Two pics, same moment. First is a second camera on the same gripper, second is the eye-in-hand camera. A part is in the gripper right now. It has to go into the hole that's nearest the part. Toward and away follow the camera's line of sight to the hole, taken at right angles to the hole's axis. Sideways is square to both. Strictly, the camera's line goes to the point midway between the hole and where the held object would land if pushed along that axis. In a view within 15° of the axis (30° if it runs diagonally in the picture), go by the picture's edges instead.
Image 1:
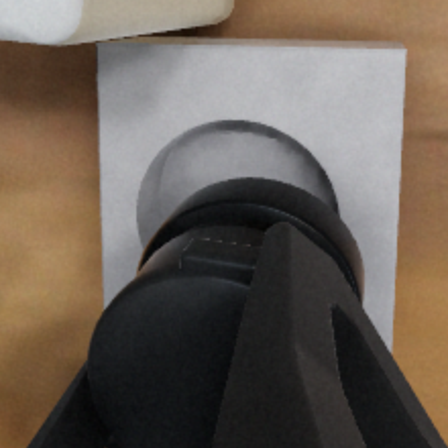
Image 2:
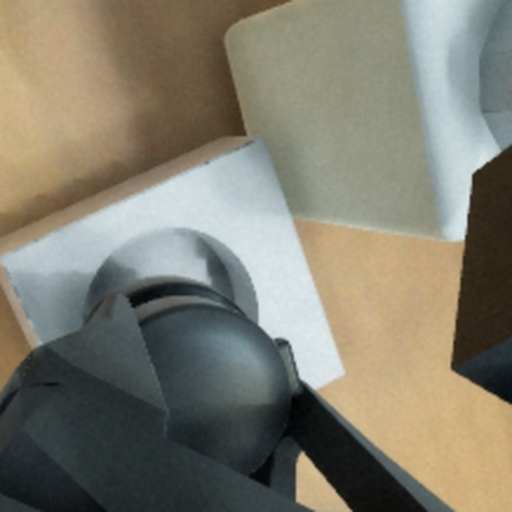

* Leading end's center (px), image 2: x=163, y=364
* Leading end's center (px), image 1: x=256, y=274
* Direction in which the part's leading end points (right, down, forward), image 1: [0.19, -0.26, 0.95]

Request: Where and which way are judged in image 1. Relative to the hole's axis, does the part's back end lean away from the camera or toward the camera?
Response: Away
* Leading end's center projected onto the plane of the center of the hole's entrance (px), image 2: x=153, y=358

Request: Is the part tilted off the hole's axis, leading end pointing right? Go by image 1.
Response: No

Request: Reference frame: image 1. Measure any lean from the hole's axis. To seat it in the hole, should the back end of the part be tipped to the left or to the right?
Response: left
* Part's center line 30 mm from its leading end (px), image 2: x=194, y=404

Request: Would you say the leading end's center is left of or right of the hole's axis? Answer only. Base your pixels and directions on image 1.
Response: Right

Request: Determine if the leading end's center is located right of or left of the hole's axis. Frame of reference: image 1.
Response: Right
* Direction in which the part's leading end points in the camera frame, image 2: [-0.22, -0.30, 0.93]
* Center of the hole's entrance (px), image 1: x=234, y=220
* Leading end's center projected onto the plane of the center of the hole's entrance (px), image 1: x=263, y=259

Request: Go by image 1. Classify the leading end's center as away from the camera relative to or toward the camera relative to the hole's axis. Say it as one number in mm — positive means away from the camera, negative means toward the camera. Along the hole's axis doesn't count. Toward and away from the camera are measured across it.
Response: 4.6

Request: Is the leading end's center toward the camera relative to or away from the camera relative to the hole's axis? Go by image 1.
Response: Away
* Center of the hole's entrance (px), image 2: x=173, y=320
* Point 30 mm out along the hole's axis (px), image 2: x=218, y=343
